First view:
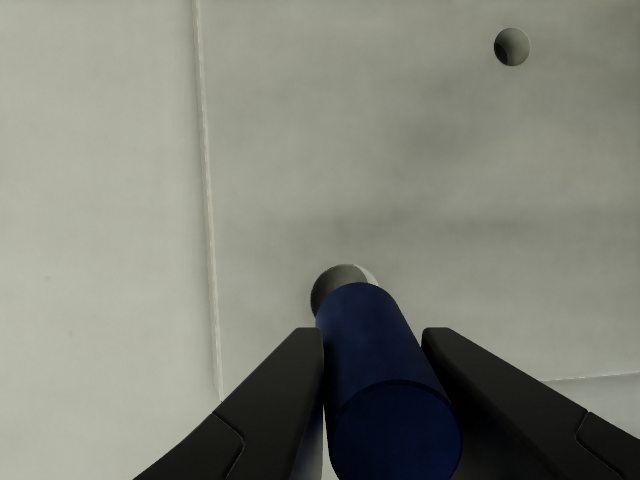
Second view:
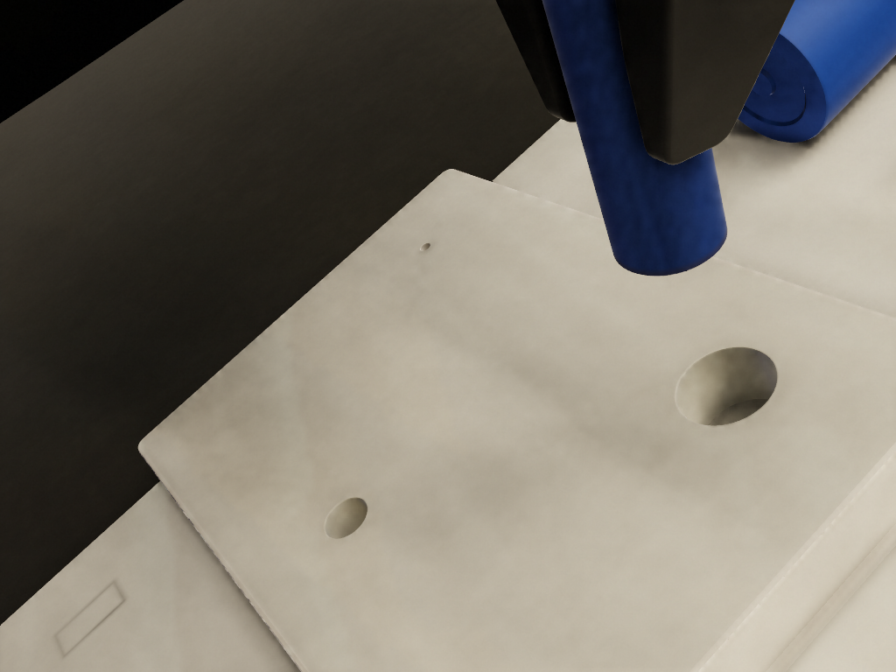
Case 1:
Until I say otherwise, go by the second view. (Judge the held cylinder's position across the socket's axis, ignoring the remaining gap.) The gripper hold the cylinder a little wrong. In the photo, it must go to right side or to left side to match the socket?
Left side

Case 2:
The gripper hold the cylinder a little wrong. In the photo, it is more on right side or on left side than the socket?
Right side

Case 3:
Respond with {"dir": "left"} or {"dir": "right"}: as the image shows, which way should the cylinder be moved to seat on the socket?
{"dir": "left"}

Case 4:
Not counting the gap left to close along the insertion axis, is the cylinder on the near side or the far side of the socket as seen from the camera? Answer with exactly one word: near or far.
near

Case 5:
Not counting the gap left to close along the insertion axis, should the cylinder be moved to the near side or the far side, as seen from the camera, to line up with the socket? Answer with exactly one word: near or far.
far

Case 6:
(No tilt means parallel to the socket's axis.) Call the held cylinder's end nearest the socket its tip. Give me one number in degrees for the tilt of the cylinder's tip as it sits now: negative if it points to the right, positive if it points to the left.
+9°
